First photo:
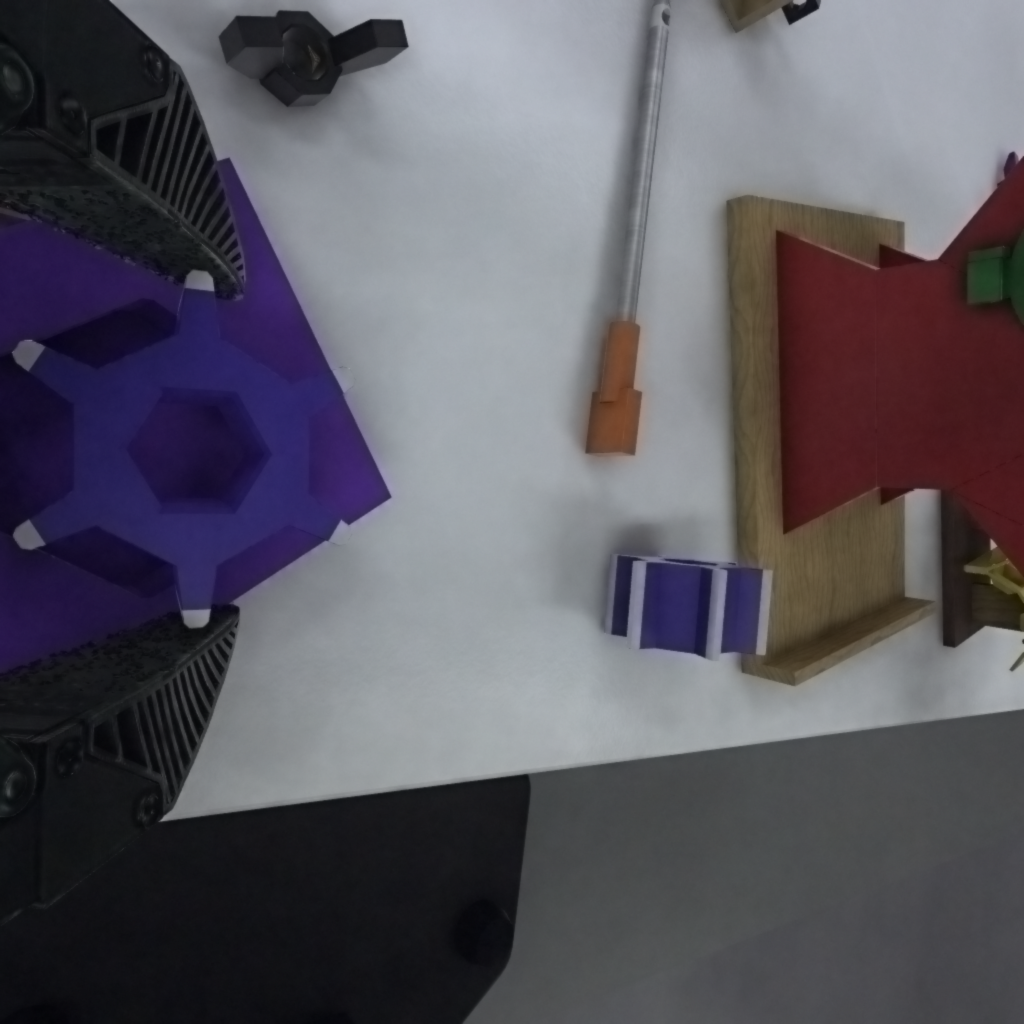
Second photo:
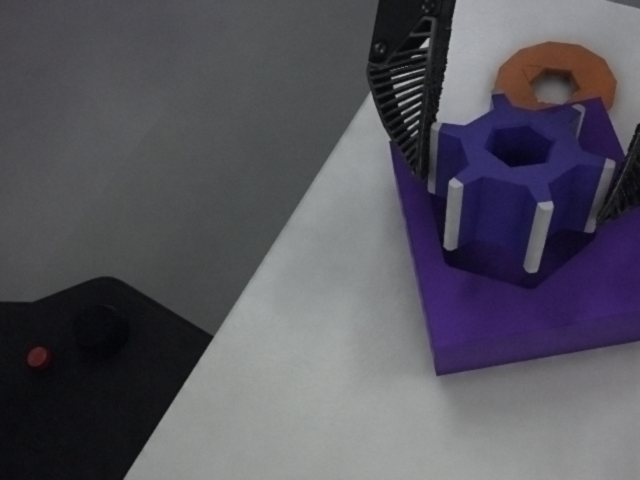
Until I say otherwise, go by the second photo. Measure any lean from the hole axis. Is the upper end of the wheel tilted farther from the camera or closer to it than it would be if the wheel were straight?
farther
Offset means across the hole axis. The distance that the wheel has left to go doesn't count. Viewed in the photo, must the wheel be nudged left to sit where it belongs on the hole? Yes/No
No
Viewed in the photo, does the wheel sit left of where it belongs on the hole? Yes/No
Yes
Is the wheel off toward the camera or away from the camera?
toward the camera
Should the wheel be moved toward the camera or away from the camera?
away from the camera
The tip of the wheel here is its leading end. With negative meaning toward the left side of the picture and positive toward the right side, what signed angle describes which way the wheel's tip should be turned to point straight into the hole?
+2°
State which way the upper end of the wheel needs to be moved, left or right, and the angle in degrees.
Left, 2 degrees
